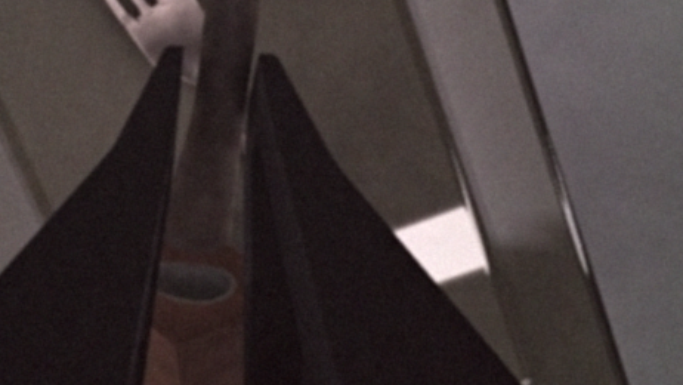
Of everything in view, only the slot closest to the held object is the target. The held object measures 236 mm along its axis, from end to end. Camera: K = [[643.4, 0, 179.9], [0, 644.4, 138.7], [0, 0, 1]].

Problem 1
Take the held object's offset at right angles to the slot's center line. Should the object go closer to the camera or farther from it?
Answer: Closer

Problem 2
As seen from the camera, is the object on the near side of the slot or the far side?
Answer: far
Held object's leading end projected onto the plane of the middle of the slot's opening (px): (192, 261)

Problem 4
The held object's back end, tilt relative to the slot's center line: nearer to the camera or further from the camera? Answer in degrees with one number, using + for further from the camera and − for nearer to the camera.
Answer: -5

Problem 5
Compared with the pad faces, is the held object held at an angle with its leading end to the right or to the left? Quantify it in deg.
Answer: Right, 1°

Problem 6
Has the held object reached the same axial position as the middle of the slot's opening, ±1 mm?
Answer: No
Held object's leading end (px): (191, 249)
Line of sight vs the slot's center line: 33°

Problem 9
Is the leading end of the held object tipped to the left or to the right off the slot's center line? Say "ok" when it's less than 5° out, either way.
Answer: Left
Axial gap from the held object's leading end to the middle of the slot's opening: 5.3 mm
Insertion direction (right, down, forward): [0.07, 0.71, 0.70]
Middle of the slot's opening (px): (188, 282)
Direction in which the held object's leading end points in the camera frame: [-0.05, 0.65, 0.76]
